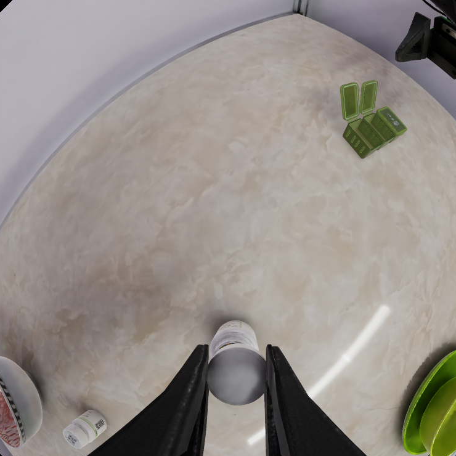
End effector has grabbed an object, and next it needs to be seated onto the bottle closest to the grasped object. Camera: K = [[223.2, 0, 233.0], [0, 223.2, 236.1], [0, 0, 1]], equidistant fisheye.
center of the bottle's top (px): (232, 359)
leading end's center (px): (238, 370)
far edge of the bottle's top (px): (231, 377)
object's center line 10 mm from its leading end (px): (237, 376)
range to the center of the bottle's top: 14.3 cm
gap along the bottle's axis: 27.4 mm
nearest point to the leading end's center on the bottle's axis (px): (230, 376)
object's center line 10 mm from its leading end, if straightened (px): (237, 378)
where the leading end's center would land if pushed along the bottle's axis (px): (239, 354)

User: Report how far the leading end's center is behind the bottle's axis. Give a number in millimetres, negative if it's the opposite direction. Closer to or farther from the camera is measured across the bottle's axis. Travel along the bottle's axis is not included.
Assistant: -3.5

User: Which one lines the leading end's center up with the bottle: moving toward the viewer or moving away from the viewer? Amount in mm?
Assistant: away, 3.5 mm

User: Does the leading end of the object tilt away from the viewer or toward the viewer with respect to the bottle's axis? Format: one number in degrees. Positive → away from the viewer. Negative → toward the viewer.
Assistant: 7
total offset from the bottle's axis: 4.9 mm
